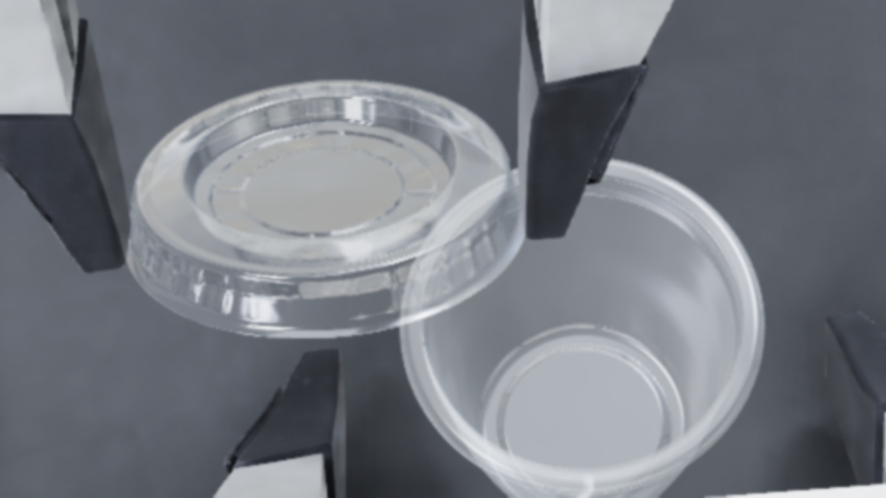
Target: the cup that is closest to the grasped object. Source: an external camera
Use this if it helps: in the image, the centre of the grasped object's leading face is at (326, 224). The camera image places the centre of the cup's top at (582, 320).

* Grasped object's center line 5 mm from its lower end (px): (323, 188)
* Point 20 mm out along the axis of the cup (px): (581, 254)
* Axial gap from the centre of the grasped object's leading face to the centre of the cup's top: 18.9 mm
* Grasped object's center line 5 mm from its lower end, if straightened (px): (323, 207)
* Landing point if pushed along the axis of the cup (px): (335, 287)
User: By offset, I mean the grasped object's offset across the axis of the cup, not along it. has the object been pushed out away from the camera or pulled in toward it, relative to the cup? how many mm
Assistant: pushed out away from the camera, 6.8 mm
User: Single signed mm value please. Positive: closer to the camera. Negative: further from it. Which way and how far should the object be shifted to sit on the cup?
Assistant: 6.8
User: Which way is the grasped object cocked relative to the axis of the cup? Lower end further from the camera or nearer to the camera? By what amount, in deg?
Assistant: Nearer, 33°
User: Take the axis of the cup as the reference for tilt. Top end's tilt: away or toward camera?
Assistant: away
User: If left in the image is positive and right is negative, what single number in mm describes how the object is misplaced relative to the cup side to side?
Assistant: +29.3 mm
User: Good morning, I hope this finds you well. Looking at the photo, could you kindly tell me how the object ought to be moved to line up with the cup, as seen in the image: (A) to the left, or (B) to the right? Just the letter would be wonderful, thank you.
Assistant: B
